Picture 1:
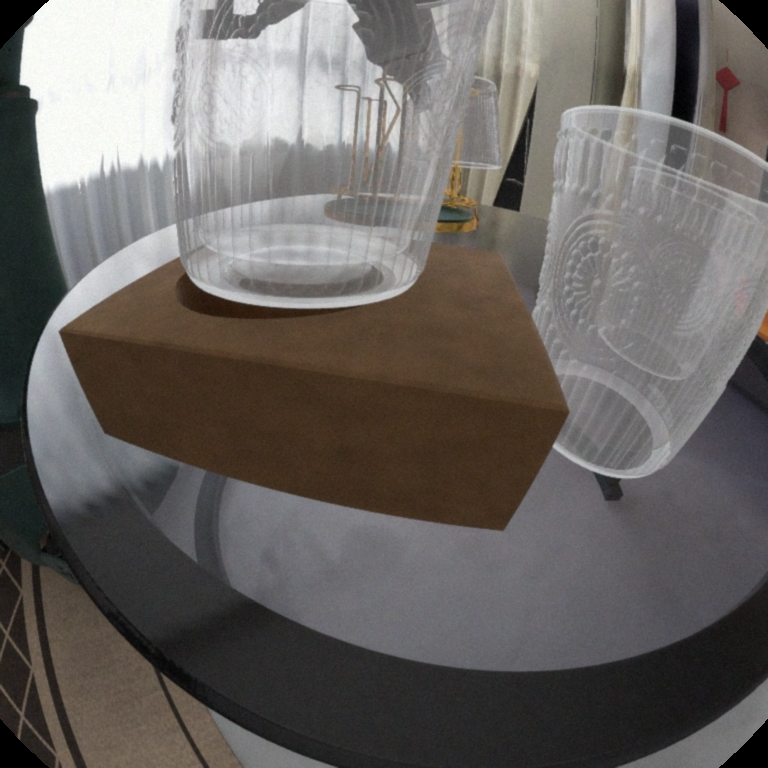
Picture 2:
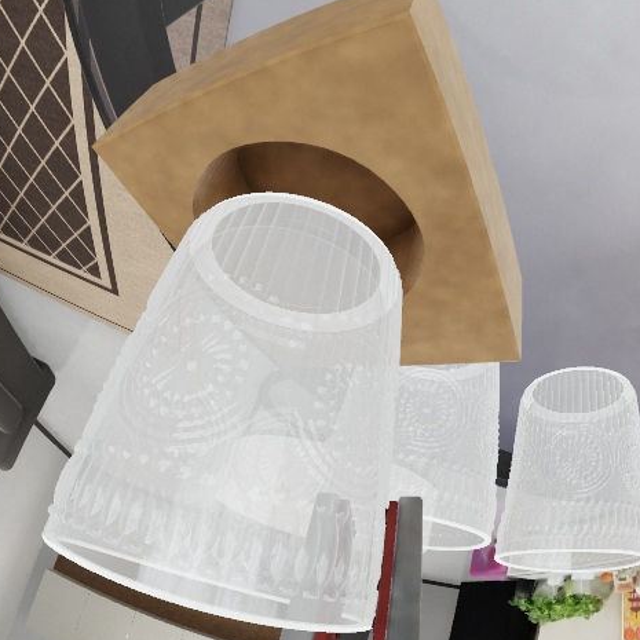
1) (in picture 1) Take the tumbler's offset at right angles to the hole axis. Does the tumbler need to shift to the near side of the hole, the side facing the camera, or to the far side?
far
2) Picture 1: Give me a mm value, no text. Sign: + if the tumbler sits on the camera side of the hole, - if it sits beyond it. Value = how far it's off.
8.2
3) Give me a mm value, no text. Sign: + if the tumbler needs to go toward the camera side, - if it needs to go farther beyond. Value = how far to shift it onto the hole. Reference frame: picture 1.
-8.2
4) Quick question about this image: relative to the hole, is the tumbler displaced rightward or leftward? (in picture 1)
It's displaced rightward.
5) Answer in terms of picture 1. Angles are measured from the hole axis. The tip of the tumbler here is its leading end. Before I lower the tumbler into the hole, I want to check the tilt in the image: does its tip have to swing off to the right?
Yes
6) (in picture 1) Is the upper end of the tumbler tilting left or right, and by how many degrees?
Right, 5 degrees
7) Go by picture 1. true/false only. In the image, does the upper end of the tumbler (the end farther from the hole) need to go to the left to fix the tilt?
true
